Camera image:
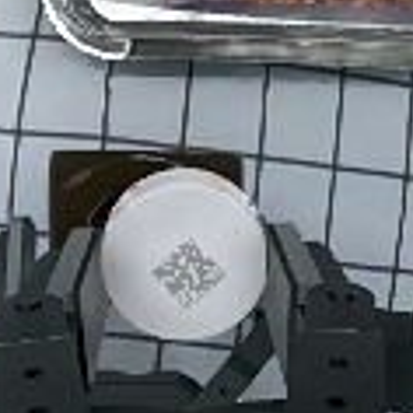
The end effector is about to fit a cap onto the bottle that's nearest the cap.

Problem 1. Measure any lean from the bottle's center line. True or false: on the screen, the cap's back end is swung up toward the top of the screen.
False

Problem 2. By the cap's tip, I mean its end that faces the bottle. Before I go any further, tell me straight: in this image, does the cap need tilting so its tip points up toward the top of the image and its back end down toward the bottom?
No

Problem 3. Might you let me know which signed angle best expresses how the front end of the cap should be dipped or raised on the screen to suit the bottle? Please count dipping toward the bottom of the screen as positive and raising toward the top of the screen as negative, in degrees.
+13.4°

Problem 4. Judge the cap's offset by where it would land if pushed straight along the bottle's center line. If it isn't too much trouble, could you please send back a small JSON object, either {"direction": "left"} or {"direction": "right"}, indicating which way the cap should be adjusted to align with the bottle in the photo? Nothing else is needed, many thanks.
{"direction": "left"}

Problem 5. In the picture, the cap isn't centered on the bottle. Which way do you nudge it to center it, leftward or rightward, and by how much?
Leftward, 10.5 mm

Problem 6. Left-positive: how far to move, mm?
10.5 mm
